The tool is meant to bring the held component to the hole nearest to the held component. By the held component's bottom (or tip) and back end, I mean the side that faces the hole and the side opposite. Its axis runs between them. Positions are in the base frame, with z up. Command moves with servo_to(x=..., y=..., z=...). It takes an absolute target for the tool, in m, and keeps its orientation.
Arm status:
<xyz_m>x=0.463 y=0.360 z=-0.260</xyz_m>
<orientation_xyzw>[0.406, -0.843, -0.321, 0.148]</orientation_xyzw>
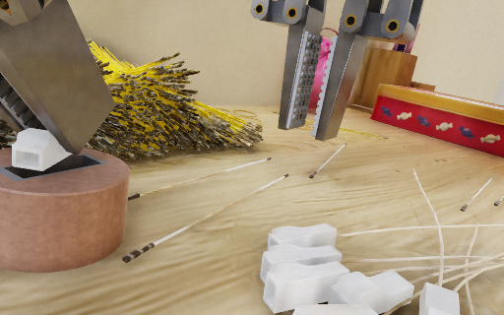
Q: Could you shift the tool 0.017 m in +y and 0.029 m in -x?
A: servo_to(x=0.434, y=0.377, z=-0.260)
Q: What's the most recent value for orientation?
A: [0.406, -0.843, -0.321, 0.148]
